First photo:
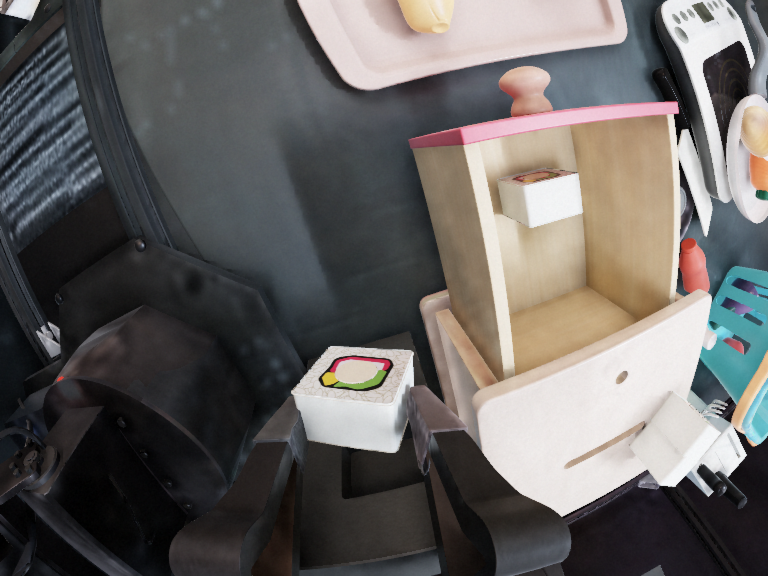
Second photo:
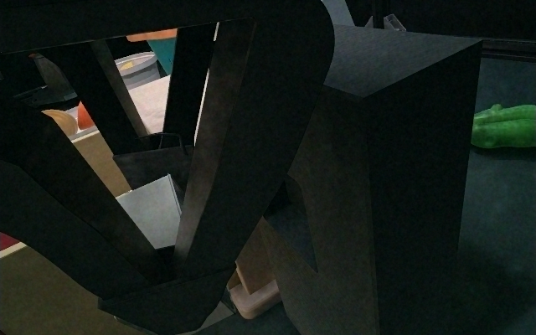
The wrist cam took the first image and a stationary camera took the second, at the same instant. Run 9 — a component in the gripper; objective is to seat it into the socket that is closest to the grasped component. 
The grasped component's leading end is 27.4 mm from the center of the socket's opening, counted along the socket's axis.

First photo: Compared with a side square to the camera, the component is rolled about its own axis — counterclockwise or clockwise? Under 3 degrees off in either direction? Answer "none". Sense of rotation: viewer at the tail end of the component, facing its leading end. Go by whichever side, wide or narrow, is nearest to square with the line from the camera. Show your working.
Across its leading end, its midline runs from (320, 411) to (408, 421)
Square to the camera, that would run from (316, 422) to (408, 410)
So it's rolled about 22° clockwise
Final answer: Clockwise
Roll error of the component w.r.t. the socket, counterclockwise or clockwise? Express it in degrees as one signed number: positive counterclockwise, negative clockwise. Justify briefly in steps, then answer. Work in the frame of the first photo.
Across its leading end, its midline runs from (320, 411) to (408, 421)
Matched to the socket, that would run from (316, 420) to (408, 412)
So it's rolled about 19° clockwise
Final answer: -19
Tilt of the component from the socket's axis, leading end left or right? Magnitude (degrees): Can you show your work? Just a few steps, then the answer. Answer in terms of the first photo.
Leading end at (362, 417)
20 mm back along its center line: (356, 375)
If it were straight, that would be at (345, 380)
The difference has a component of 12.1 px right
At about 2.7 px/mm, that's 12.1 / 2.7 = 4.5 mm
Its tail end leans asin(4.5 / 20) = 13° that way, so its leading end points left
Final answer: Left, 13 degrees
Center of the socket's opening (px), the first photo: (381, 457)
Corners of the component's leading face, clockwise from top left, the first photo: (336, 387), (416, 394), (398, 454), (301, 439)
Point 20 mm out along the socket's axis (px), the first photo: (367, 429)
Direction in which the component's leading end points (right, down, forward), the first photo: [0.08, 0.95, 0.30]
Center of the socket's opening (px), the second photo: (277, 204)
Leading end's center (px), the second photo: (204, 245)
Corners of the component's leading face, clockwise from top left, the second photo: (167, 168), (206, 223), (238, 316), (201, 279)
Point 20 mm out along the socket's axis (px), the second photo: (225, 233)
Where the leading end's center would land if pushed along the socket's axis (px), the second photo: (277, 204)
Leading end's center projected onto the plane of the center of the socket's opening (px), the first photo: (381, 457)
